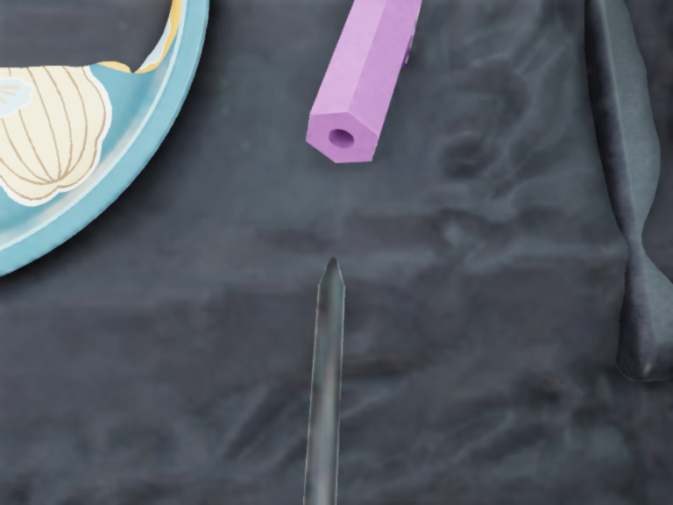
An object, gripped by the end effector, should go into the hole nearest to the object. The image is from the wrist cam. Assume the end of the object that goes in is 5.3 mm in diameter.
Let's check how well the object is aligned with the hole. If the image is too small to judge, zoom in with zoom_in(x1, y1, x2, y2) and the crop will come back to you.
zoom_in(170, 40, 500, 370)
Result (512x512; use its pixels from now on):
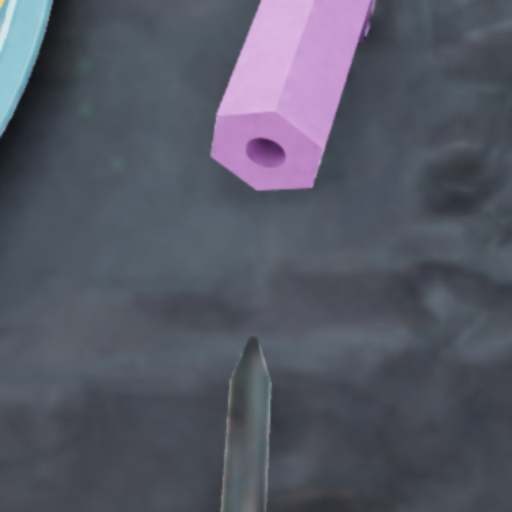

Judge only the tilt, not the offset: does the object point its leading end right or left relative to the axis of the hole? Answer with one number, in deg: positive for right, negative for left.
-11

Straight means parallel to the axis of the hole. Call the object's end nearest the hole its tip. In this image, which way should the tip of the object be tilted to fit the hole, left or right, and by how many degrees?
Right, 11 degrees

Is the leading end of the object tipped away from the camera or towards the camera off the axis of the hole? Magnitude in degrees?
Away, 9°

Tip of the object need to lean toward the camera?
Yes

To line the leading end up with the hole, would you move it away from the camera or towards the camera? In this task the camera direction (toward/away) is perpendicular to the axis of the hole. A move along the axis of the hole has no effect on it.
Towards

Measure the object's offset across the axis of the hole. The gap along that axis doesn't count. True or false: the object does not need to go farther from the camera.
True

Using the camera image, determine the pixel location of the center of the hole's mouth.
x=265, y=152

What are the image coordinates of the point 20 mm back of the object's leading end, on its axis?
x=245, y=471

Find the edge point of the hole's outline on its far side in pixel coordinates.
x=261, y=165

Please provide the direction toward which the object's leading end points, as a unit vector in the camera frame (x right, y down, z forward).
[0.04, -0.80, 0.61]

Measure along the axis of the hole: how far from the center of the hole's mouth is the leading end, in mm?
28.9 mm

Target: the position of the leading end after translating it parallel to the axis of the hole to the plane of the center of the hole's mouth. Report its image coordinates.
x=304, y=177
